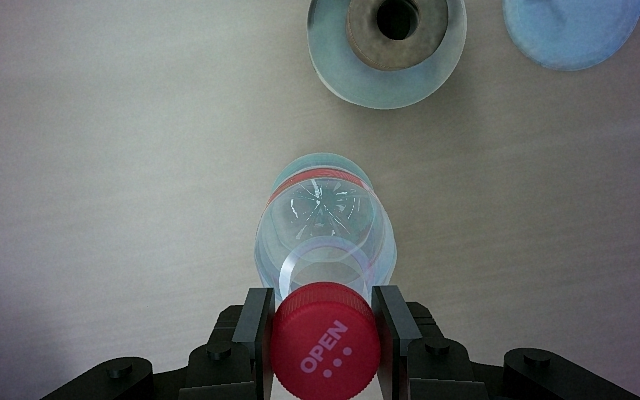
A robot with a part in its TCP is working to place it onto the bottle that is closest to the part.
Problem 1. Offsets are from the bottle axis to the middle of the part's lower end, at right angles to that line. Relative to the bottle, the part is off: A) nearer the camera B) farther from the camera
B
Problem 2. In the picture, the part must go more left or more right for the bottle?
More right
